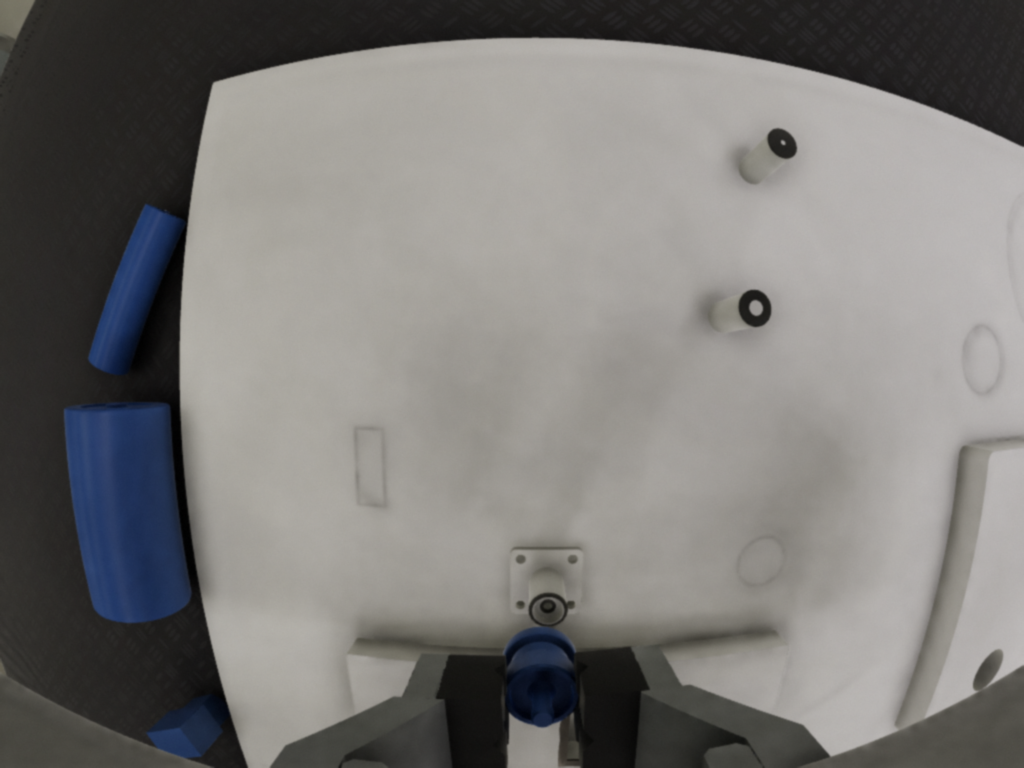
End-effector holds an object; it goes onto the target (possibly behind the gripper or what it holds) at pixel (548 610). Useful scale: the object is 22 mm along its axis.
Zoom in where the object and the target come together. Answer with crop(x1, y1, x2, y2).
crop(430, 530, 660, 760)
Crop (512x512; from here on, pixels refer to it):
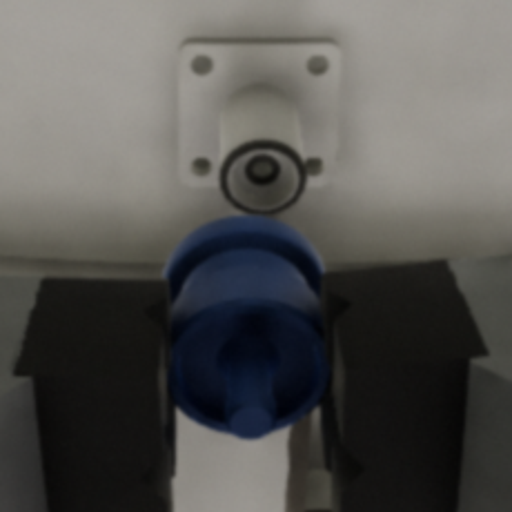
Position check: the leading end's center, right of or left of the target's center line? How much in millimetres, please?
2 mm left
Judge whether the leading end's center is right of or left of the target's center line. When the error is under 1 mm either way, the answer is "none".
Left
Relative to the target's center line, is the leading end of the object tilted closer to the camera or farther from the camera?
Farther
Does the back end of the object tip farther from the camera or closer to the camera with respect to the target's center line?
Closer
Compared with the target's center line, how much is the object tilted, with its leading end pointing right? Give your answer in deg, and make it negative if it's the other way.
-0.9
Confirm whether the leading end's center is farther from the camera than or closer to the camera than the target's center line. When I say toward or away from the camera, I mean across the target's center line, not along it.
Farther
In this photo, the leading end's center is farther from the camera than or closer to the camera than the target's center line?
Farther
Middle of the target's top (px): [263, 180]
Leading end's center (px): [243, 283]
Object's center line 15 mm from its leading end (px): [248, 371]
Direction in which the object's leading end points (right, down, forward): [0.03, 0.05, 1.00]
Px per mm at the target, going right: 10.5
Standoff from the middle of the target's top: 10 mm
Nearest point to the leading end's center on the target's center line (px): [266, 232]
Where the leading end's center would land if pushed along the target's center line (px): [242, 228]
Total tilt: 4.4°
